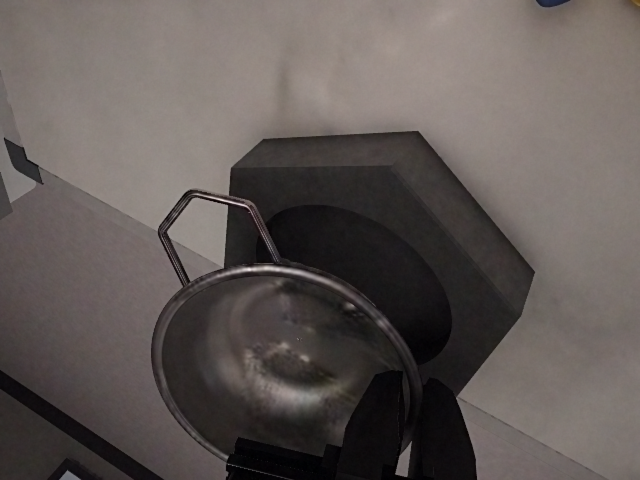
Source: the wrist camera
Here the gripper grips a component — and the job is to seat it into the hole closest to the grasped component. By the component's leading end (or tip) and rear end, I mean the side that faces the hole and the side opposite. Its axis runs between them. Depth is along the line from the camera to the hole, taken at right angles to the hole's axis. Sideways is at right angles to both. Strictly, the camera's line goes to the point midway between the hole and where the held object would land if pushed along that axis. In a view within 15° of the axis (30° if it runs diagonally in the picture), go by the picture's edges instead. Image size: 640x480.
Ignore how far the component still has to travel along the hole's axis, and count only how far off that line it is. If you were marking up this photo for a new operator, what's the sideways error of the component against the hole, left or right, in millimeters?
Left, 5.4 mm

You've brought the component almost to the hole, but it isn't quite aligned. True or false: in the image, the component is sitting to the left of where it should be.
True

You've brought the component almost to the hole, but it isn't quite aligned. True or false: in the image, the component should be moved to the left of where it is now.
False

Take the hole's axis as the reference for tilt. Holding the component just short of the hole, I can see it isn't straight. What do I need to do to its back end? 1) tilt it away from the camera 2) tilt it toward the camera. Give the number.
1

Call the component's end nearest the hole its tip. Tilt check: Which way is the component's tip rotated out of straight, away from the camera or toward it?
The tip is rotated 20° away from the camera.

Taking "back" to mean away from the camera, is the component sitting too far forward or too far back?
too far back

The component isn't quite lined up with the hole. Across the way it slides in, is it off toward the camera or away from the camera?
away

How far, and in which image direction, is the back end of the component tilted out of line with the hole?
8° to the right

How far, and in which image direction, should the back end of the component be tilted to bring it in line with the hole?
8° to the left

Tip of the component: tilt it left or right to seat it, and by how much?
Right by 8°
